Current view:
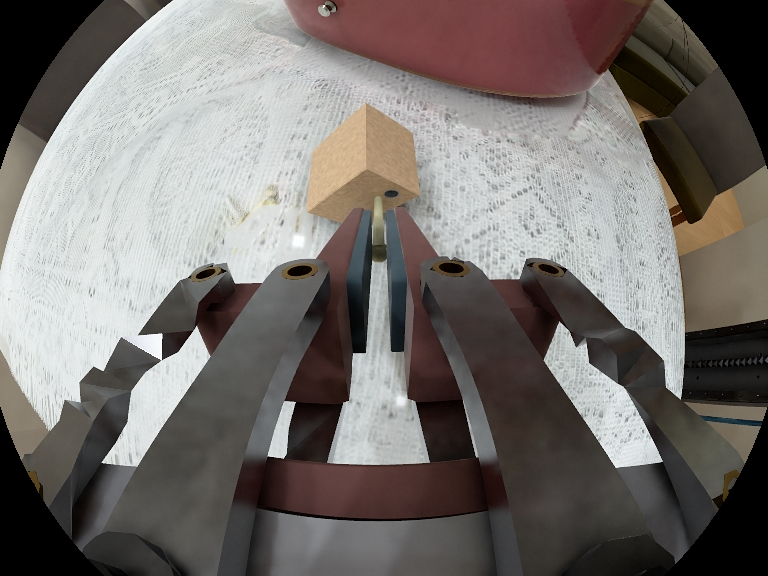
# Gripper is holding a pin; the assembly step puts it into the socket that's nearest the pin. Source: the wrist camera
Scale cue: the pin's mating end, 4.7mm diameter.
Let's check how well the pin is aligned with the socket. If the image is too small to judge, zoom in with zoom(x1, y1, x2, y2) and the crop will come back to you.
zoom(350, 170, 450, 270)
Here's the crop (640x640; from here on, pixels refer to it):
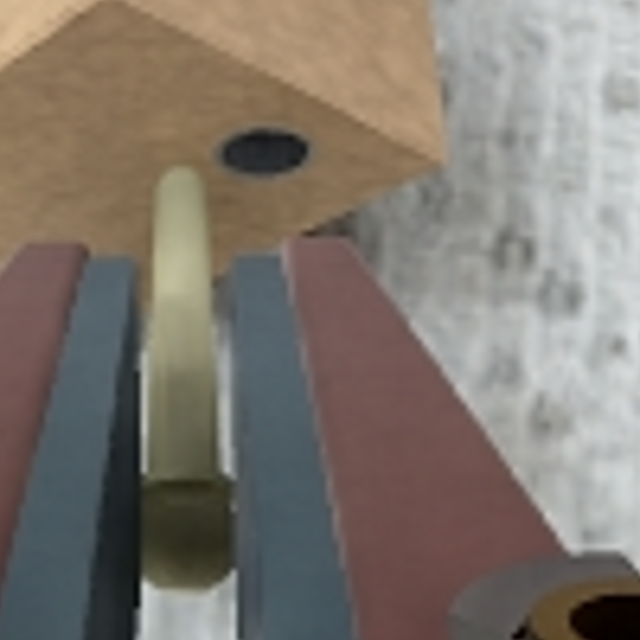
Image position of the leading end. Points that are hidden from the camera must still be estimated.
[181, 176]
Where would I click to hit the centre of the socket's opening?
[264, 153]
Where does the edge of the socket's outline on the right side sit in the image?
[308, 151]
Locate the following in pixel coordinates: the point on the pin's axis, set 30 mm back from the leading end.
[184, 589]
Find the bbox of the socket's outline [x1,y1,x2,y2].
[221, 131, 308, 174]
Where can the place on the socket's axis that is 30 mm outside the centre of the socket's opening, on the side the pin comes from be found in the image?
[286, 574]
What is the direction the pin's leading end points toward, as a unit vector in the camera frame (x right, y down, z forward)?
[-0.02, -0.98, 0.22]
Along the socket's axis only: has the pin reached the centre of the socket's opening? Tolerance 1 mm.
yes
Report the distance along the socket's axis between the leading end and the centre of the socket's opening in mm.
0 mm
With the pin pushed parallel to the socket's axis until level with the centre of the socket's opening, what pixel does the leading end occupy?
[181, 173]
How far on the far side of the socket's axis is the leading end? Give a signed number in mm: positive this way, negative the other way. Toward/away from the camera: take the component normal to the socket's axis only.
+2
